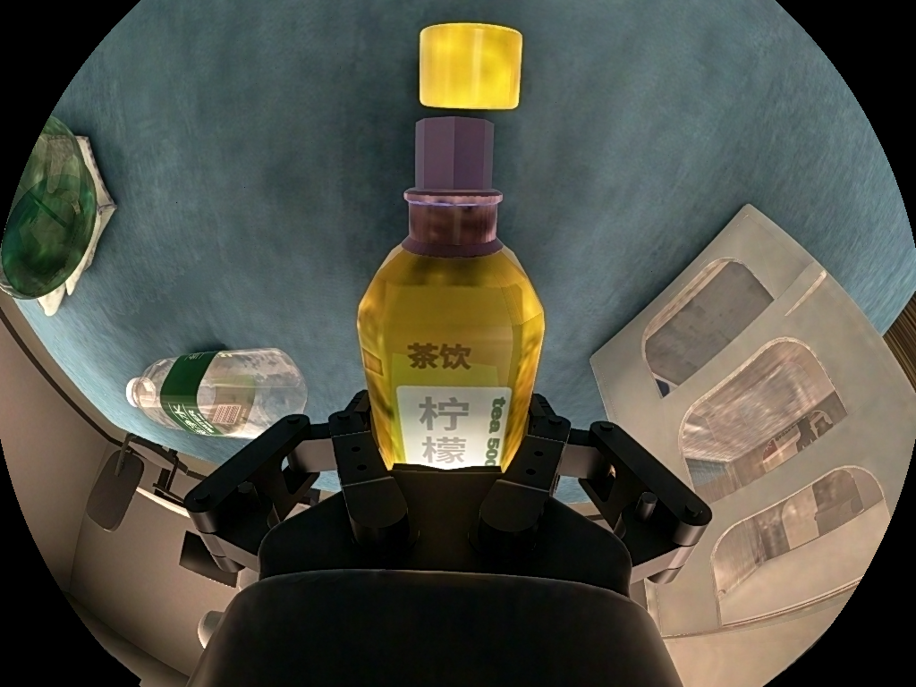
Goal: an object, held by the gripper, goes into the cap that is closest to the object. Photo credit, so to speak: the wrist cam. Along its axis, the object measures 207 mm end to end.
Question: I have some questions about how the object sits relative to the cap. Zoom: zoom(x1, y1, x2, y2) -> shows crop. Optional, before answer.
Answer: zoom(300, 60, 590, 350)
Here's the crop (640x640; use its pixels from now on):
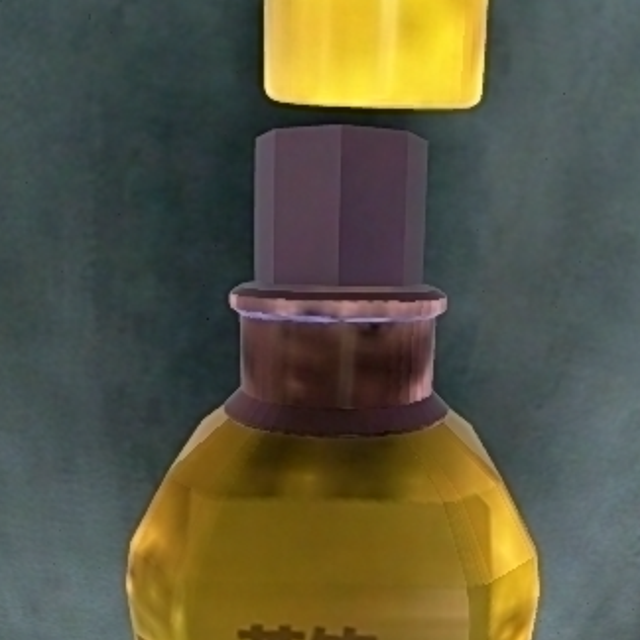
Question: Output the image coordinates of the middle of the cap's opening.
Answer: [372, 99]
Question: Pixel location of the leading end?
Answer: [341, 136]
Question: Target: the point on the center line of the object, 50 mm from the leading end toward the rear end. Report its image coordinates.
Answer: [335, 458]
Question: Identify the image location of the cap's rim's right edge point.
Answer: [466, 104]
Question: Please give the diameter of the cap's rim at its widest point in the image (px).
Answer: 186 px
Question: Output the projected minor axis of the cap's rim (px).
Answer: 15 px
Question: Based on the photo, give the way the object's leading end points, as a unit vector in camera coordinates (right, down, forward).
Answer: [0.02, -0.85, -0.53]
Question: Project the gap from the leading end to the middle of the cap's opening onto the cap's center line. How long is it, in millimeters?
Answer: 6 mm
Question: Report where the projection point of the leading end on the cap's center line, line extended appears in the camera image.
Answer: [371, 137]
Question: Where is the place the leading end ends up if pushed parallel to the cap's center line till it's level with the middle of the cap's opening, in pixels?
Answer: [342, 98]
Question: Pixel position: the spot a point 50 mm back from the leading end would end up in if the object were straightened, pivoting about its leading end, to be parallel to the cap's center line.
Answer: [338, 425]
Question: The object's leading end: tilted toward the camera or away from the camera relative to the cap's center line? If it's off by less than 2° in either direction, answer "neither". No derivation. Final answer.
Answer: Away
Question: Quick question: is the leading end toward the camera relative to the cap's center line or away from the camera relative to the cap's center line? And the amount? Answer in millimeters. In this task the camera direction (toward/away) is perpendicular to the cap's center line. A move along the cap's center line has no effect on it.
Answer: Hard to tell from this view: probably between 4 mm toward and 11 mm away. A closer look or another angle would help.
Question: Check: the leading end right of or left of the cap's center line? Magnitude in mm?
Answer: Left, 4 mm
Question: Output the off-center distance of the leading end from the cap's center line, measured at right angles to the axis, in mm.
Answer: 4 mm
